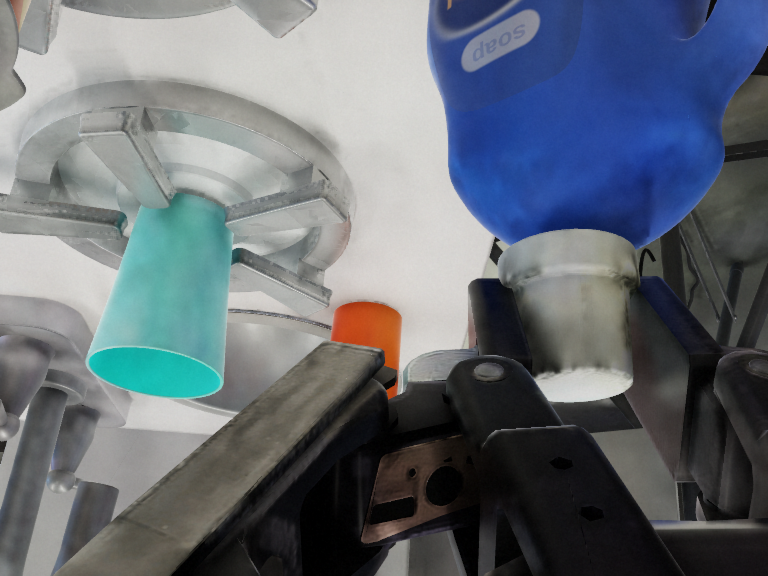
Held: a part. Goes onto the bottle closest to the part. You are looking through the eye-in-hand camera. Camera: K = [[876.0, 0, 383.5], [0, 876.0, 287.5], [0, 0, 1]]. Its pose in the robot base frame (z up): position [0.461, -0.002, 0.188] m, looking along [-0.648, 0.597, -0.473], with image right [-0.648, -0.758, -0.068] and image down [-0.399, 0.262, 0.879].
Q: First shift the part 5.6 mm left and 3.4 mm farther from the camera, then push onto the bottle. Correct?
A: No. That move goes the wrong way. Swing the part's tail end 2.4° left and 5.1° closer to the camera, pivoting on its leading end. Shift the part 5.6 mm right and 3.4 mm farther from the camera. Then slide it straight on.

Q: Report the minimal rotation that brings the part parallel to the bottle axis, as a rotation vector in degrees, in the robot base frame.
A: [0, 6, 0]

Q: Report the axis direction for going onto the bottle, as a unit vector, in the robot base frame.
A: [0.00, 0.00, -1.00]

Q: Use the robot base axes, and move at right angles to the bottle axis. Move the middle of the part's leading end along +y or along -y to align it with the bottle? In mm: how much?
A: -y, 3.3 mm

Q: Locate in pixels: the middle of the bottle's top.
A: (595, 245)

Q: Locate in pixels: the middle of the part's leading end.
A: (566, 259)

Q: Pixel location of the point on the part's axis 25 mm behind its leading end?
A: (576, 388)

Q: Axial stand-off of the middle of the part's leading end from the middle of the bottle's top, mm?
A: 4.7 mm
